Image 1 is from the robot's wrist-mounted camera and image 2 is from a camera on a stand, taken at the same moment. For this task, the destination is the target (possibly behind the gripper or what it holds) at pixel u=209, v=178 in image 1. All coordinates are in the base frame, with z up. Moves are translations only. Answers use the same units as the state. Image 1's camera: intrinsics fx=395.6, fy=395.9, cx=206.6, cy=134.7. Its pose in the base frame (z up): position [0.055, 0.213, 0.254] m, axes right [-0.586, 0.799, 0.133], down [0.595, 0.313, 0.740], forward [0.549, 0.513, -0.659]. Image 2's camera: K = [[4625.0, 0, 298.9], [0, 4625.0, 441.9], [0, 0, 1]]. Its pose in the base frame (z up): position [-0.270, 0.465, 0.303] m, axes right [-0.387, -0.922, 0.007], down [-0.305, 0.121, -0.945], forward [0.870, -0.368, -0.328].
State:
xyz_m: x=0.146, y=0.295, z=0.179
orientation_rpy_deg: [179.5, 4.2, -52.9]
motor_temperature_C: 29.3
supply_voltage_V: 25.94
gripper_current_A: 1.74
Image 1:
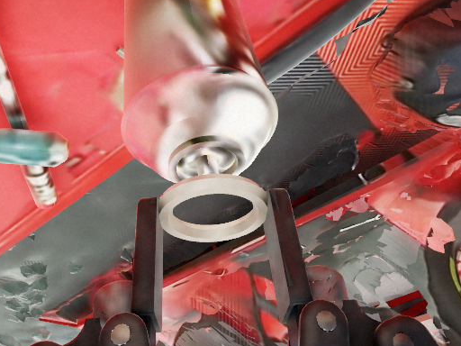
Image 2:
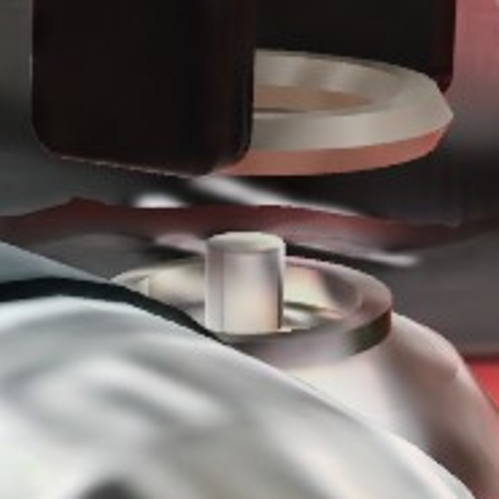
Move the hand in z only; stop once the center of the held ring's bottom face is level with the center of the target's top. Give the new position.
x=0.146, y=0.295, z=0.168
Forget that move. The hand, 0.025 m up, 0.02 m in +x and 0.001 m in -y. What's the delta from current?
x=0.020, y=-0.001, z=0.025
